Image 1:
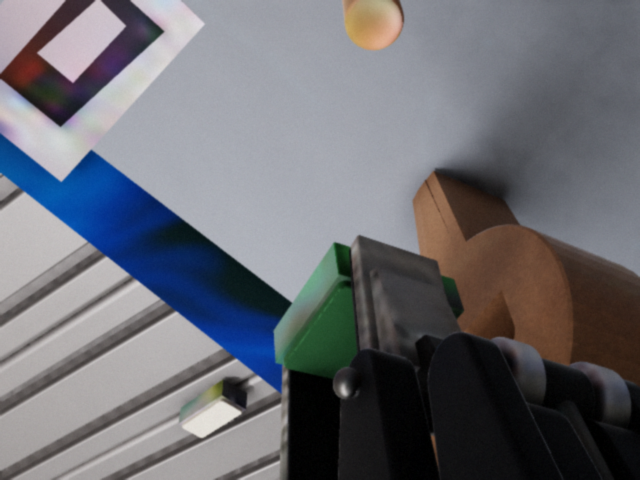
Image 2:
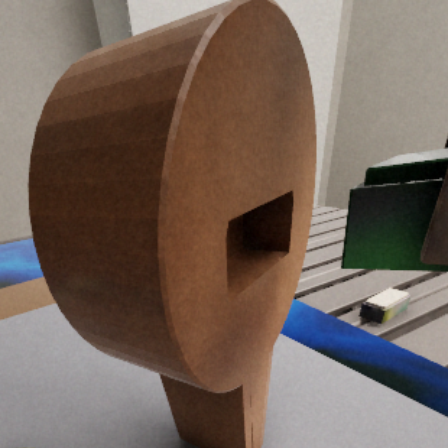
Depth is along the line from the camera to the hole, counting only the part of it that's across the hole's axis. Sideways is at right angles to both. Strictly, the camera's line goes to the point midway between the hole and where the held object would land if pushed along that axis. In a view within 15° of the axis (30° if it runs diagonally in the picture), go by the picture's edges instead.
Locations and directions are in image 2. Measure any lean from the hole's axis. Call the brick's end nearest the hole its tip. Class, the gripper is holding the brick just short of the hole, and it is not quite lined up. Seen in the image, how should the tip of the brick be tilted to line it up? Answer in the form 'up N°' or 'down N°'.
up 4°
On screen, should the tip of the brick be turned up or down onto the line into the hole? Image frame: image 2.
up
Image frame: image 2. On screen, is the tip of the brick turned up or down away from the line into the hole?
down
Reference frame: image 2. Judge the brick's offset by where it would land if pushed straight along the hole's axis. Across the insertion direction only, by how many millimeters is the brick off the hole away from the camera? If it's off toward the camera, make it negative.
-10 mm
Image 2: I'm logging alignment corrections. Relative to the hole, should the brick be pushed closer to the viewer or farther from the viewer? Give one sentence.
It should be pushed farther from the viewer.
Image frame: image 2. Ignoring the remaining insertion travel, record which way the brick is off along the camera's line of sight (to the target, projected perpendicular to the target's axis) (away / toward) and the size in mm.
Toward, 10 mm
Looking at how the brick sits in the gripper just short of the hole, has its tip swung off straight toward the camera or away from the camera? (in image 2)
Its tip has swung 2° away from the camera.
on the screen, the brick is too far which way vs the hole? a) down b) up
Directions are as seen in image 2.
b
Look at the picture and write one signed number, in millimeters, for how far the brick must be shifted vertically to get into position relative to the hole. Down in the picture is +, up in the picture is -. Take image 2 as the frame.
+7 mm
